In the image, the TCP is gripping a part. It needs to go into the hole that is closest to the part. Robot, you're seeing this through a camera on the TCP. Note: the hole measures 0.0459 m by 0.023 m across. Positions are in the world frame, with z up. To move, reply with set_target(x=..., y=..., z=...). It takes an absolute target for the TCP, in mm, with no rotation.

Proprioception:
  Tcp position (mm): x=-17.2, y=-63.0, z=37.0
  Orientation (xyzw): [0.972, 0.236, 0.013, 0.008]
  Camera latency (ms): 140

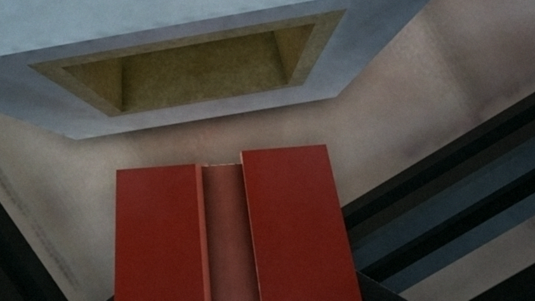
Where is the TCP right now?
x=-17.2, y=-63.0, z=37.0
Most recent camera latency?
140 ms
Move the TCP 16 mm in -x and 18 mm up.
set_target(x=-33.2, y=-63.0, z=55.0)
